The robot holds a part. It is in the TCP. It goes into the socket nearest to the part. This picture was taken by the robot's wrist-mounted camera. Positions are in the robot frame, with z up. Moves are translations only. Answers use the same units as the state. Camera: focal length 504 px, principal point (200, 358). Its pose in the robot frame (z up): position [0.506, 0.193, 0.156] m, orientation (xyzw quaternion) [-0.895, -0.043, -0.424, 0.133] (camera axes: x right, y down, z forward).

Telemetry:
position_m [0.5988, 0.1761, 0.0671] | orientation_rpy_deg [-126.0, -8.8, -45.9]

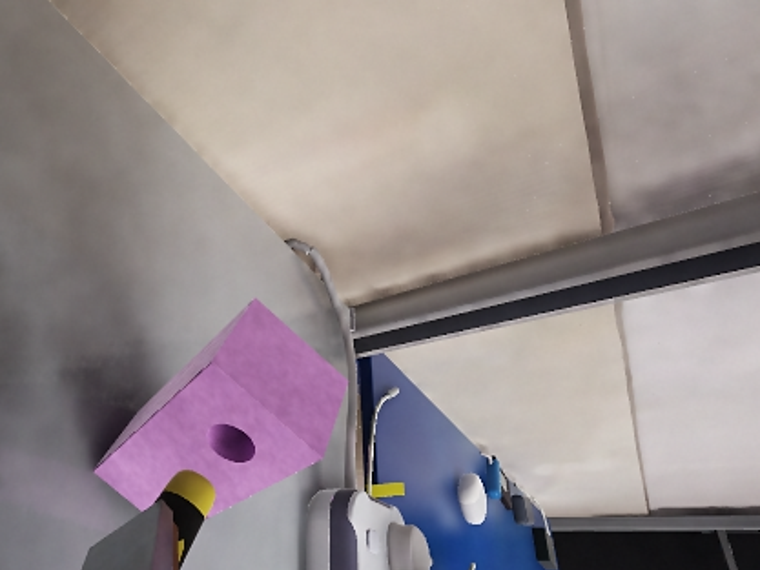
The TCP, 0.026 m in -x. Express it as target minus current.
[-0.0260, 0.0000, 0.0000]
